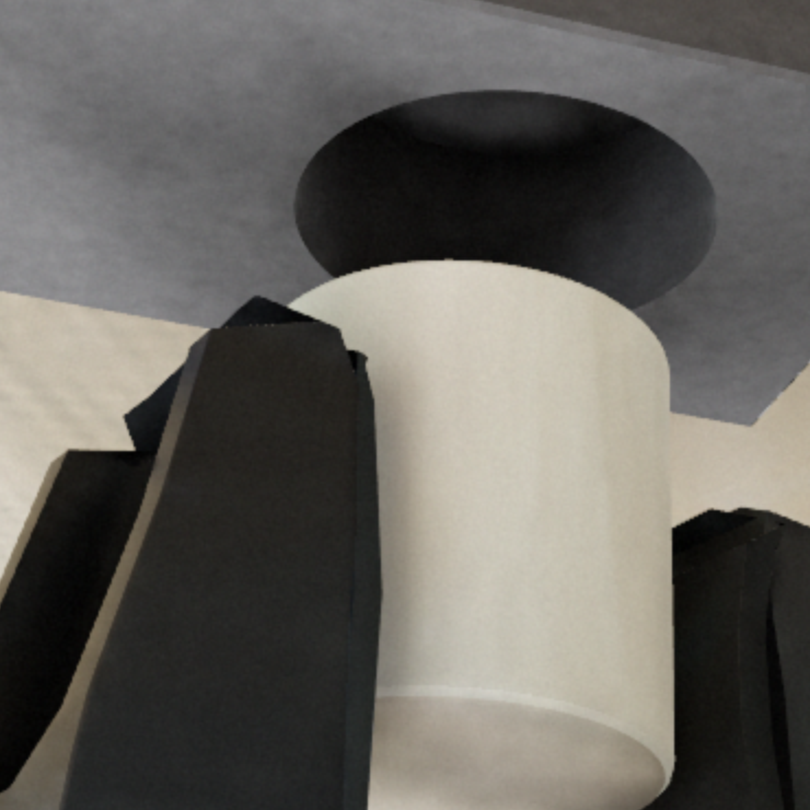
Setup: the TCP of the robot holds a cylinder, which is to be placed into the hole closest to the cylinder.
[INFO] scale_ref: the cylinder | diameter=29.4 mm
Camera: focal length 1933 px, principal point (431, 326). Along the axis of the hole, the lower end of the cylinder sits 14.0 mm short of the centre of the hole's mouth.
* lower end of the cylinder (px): (463, 370)
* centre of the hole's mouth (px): (504, 221)
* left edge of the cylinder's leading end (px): (258, 361)
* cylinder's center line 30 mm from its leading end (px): (442, 778)
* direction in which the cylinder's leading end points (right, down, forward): [0.05, -0.85, 0.52]
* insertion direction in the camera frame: [0.05, -0.85, 0.52]
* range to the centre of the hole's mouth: 14.7 cm
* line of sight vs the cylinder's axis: 60°
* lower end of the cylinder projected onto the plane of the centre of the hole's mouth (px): (470, 208)
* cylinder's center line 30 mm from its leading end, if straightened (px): (444, 779)
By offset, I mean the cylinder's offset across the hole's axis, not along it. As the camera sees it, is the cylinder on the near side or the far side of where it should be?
the near side
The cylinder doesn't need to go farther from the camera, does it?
Yes, it does.
